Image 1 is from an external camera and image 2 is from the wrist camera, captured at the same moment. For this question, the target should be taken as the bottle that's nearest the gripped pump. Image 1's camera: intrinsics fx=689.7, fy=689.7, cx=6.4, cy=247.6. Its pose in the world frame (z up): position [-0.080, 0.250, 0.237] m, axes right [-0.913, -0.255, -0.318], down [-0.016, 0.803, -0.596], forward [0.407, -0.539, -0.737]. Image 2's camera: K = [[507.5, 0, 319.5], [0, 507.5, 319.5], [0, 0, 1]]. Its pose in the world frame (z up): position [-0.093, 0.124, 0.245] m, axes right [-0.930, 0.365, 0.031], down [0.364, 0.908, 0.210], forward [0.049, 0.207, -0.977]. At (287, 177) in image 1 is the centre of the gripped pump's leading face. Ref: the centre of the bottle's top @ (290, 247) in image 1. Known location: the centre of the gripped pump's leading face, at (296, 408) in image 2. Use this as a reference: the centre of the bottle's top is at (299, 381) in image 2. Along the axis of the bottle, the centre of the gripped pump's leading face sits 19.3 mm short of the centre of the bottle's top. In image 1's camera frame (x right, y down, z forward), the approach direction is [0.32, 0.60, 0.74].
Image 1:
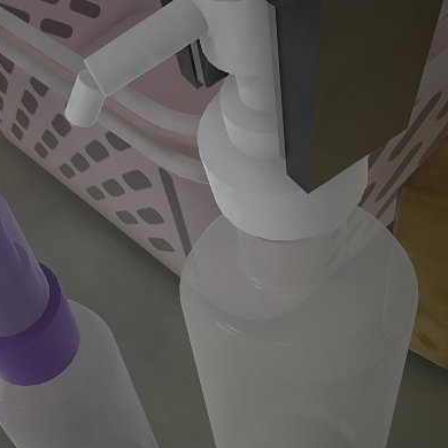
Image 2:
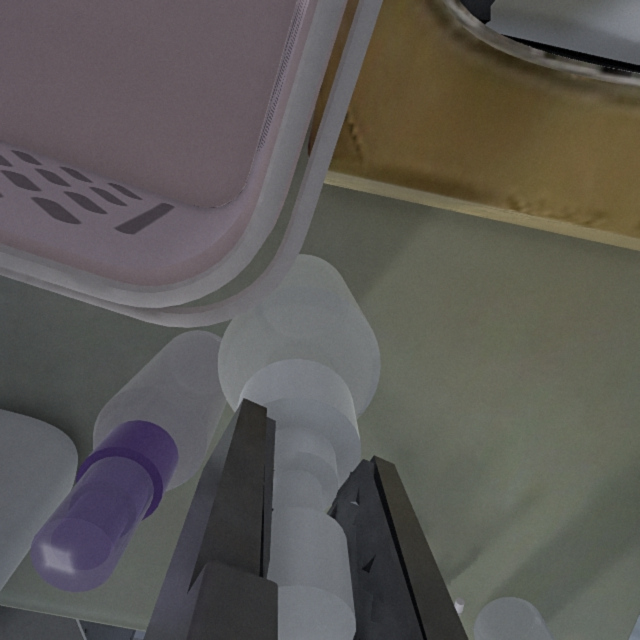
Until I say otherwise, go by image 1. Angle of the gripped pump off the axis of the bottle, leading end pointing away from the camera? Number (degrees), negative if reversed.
+11

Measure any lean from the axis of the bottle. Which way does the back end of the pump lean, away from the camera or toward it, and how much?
Toward the camera, 11 degrees.

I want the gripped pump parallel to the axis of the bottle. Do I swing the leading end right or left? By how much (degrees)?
6° left

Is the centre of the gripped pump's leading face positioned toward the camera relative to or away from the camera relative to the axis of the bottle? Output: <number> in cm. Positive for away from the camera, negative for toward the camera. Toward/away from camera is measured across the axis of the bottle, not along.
+0.07

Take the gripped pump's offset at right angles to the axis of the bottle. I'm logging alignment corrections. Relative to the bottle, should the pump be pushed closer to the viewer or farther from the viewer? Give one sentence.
It should be pushed closer to the viewer.
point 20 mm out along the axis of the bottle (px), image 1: (289, 177)
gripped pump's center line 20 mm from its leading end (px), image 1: (270, 110)
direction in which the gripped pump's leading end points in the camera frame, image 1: [0.45, 0.43, 0.79]
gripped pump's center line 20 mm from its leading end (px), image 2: (293, 471)
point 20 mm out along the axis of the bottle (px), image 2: (298, 411)
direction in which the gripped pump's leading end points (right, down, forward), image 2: [-0.01, -0.41, 0.91]
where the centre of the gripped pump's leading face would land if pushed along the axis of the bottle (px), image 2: (297, 379)
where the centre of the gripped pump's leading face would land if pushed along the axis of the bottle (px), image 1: (289, 244)

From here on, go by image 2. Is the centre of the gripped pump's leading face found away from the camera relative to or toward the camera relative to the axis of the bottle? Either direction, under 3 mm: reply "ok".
ok
